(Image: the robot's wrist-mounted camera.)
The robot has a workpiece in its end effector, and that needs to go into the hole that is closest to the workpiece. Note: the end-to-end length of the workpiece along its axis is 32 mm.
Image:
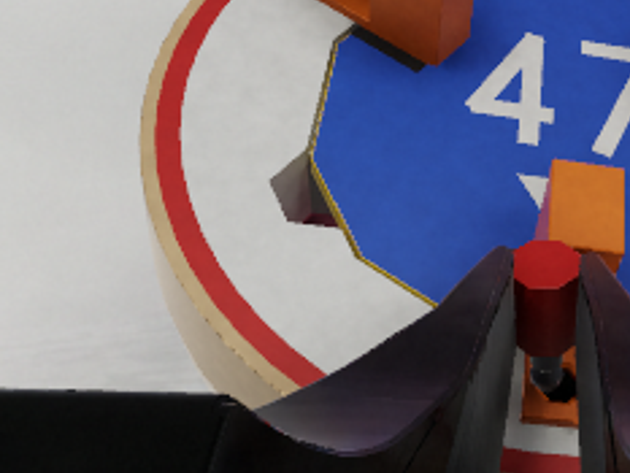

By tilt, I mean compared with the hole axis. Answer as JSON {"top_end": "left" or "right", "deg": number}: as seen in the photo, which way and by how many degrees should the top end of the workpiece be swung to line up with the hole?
{"top_end": "right", "deg": 14}
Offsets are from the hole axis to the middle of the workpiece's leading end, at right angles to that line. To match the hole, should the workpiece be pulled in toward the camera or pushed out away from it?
Pushed out
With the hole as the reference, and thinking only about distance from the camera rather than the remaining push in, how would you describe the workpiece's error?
Closer to the camera than the target
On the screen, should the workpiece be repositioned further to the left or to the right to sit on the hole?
It should be repositioned further to the right.
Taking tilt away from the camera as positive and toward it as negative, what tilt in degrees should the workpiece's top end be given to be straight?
-11°
